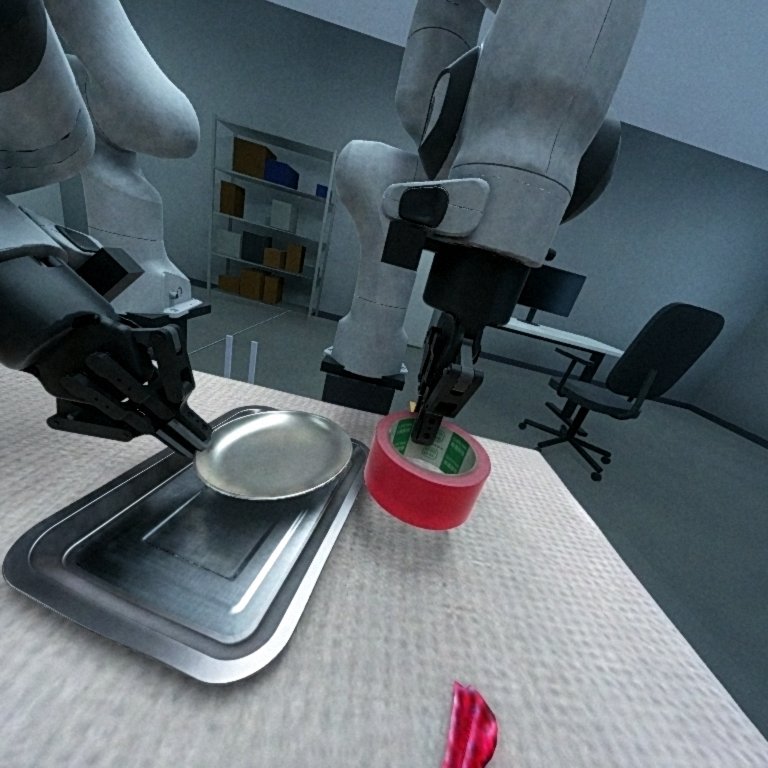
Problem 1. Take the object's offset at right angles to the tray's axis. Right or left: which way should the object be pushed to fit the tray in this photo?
It should be pushed to the left.

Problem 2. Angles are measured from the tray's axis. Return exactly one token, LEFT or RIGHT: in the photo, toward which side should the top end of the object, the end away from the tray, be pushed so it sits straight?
RIGHT

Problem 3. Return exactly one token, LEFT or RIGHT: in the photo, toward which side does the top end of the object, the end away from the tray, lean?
LEFT

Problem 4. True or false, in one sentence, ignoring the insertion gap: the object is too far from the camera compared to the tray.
True, it is too far from the camera.

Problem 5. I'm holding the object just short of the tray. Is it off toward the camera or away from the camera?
It's off away from the camera.

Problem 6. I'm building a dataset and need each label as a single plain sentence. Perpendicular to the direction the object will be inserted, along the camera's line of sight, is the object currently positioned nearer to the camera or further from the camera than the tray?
It is positioned further from the camera.
